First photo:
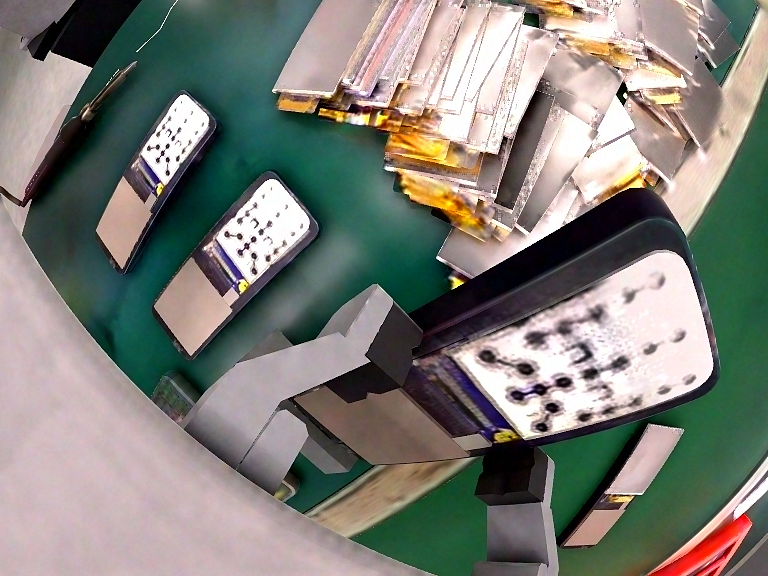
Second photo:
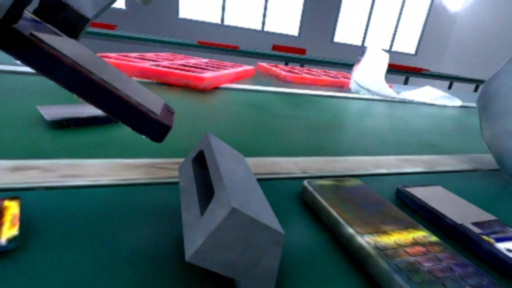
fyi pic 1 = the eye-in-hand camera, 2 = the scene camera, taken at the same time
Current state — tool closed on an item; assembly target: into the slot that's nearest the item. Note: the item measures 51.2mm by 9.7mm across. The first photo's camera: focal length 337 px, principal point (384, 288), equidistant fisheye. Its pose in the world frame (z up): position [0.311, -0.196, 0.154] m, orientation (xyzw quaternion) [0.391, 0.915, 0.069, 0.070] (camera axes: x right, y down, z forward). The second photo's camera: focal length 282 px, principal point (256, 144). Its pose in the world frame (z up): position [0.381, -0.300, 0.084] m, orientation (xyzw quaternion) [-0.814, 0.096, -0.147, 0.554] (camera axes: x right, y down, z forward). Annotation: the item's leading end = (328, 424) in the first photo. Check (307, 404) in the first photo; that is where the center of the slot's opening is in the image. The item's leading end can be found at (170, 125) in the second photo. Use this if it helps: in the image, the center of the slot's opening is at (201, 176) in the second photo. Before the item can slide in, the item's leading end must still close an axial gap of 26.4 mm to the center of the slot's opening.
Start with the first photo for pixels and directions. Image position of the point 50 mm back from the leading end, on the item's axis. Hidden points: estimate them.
(414, 405)
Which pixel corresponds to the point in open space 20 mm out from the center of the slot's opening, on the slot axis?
(323, 395)
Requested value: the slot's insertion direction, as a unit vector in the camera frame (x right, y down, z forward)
[-0.53, 0.49, 0.69]
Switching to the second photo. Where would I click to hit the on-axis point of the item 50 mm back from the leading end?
(64, 57)
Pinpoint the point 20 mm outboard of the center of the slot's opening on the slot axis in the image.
(167, 157)
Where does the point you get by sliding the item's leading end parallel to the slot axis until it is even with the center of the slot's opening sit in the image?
(213, 152)
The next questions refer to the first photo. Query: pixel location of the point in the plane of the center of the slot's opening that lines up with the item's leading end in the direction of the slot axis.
(306, 433)
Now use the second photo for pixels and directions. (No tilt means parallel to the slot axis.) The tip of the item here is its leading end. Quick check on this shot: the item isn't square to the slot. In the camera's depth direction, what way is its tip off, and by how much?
Toward the camera, 7°
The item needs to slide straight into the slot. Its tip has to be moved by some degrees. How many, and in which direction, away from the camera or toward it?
7 degrees, away from the camera.
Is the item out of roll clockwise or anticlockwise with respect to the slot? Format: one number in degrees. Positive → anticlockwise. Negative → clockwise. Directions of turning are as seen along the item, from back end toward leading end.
+5
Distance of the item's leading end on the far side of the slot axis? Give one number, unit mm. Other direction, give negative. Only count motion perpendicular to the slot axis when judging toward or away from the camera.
+4
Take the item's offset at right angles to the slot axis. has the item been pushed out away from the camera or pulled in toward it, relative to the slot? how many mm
pushed out away from the camera, 4 mm
